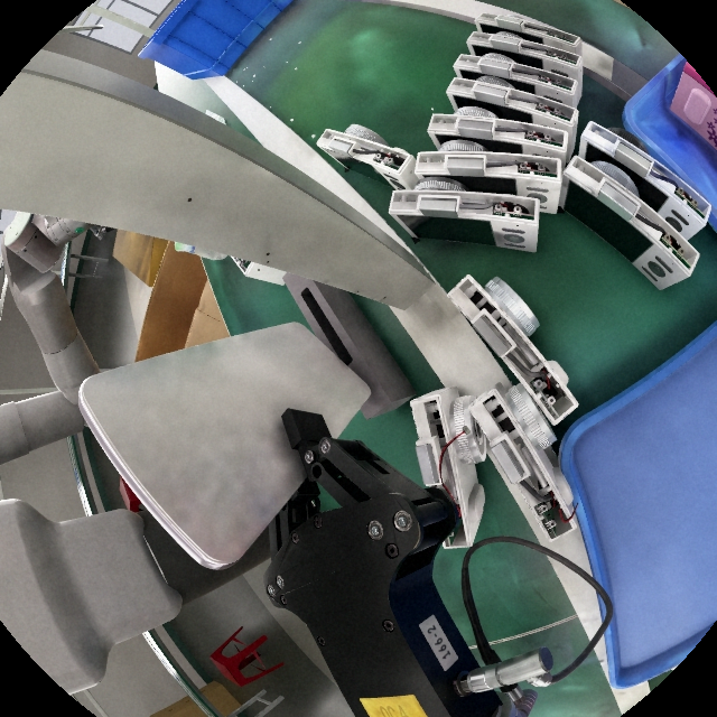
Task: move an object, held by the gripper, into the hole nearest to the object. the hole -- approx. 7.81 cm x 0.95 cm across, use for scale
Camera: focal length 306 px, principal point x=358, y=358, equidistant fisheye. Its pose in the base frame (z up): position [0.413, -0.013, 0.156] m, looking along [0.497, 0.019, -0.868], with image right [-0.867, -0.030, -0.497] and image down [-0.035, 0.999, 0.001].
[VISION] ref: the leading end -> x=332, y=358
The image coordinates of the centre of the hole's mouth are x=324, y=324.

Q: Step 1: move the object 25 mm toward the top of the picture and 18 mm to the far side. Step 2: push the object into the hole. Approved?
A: Not yet. Tilt the object's tail end 11° toward the top of the picture and 14° to the far side, pivoting on its leading end. Turn it 9° clockwise, as seen from its tail end. Then make that move, and slide it straight in.
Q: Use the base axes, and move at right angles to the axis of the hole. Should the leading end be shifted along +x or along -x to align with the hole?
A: +x
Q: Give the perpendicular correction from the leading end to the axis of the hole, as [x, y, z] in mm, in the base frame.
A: [16.8, -26.5, 0.0]
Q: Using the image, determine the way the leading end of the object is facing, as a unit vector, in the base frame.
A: [0.23, -0.20, -0.95]
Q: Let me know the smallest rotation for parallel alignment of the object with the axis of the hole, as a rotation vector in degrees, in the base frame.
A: [12, 13, 0]
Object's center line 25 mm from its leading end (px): x=318, y=366
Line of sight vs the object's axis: 25°
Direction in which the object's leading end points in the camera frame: [0.28, -0.21, 0.94]
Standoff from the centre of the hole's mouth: 12 mm
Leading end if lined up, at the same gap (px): x=315, y=323
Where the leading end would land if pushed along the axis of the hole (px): x=341, y=358
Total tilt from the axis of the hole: 18°
